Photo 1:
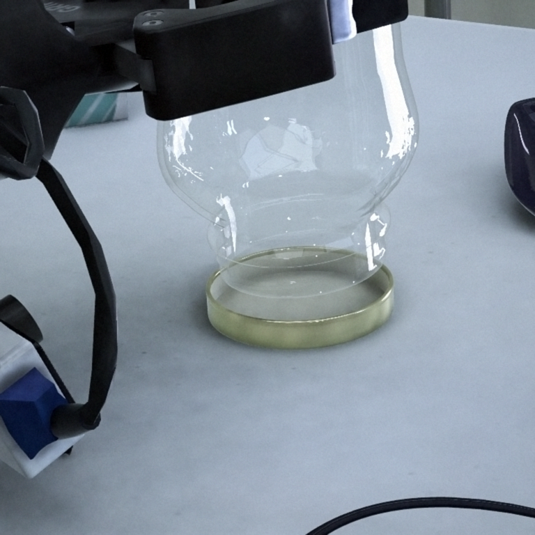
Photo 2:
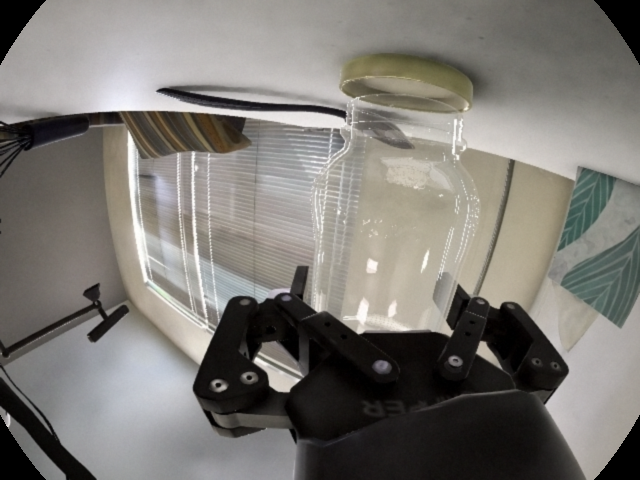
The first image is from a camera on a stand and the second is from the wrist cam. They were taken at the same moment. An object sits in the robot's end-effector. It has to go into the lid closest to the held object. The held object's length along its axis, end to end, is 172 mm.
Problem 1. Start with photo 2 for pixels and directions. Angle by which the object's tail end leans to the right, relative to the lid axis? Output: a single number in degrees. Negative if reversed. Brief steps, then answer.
Leading end at (405, 110)
50 mm back along its center line: (396, 206)
If it were straight, that would be at (392, 204)
The difference has a component of 4.0 px to the right
At about 1.9 px/mm, that's 4.0 / 1.9 = 2.1 mm
Its tail end leans asin(2.1 / 50) = 2° that way, so its leading end points to the left
=> +2

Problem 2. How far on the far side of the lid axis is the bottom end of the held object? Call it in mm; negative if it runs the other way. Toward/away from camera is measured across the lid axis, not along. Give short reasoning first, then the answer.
Photo 2: leading end at (405, 110), lid at (405, 97)
Photo 1: leading end at (303, 263), lid at (299, 282)
Let g be the gap along the axis, d the offset away from photo 2's camera, and s the offset to the right in photo 2
s ≈ 0.6 mm
In photo 2 it looks 6.4 mm out along the axis: 0.97 g + 0.23 d = 6.4
In photo 1 it looks 1.6 mm across the axis (right is positive): 0.66 d - 0.75 s = 1.6
Solving: g = 5.9 mm, d = 3.1 mm
=> +3.1

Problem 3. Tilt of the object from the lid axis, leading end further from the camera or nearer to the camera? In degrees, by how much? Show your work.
If it were straight, the object would be seen about 79° from end-on
It's seen about 76° from end-on
Its tail end leans 79 - 76 = 3° nearer to the camera, so its leading end points further from the camera
=> 3 deg further

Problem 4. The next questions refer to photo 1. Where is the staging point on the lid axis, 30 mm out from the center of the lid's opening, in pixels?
(295, 202)

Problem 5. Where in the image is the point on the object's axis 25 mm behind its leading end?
(295, 198)

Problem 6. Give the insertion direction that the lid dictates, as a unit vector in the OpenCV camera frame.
[0.05, 0.92, 0.39]

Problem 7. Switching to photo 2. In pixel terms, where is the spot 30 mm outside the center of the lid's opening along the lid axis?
(399, 155)

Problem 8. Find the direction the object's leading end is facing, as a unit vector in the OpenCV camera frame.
[0.07, -0.95, -0.30]

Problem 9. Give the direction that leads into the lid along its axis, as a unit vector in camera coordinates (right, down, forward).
[0.09, -0.93, -0.36]

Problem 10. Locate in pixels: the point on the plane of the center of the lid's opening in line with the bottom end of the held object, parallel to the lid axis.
(406, 99)

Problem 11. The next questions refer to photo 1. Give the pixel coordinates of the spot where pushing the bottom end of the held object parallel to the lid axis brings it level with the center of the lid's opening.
(303, 279)
